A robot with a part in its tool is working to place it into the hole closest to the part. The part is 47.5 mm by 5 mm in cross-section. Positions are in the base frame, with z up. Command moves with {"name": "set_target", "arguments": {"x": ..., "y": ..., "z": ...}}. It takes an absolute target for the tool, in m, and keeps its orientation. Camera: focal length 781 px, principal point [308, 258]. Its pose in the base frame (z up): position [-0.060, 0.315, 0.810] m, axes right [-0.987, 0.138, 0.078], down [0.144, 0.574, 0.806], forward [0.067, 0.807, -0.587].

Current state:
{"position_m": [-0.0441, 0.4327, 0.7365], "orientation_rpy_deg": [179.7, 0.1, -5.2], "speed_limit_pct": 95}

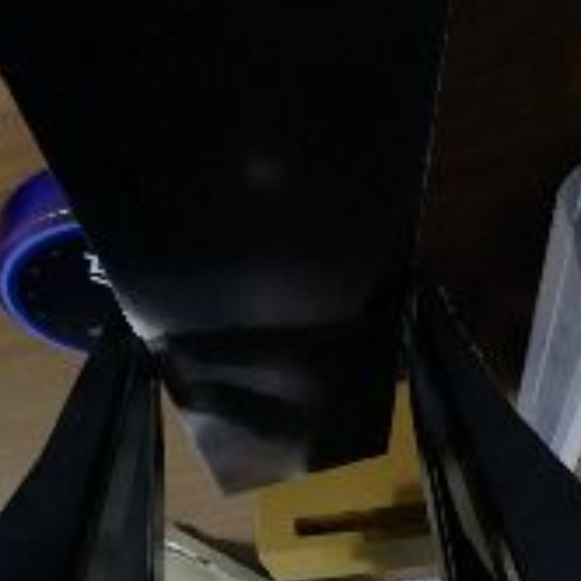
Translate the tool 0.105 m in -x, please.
{"name": "set_target", "arguments": {"x": -0.1491, "y": 0.4327, "z": 0.7365}}
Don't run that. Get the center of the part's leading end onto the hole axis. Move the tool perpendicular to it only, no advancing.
{"name": "set_target", "arguments": {"x": -0.0612, "y": 0.4327, "z": 0.7441}}
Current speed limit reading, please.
95%
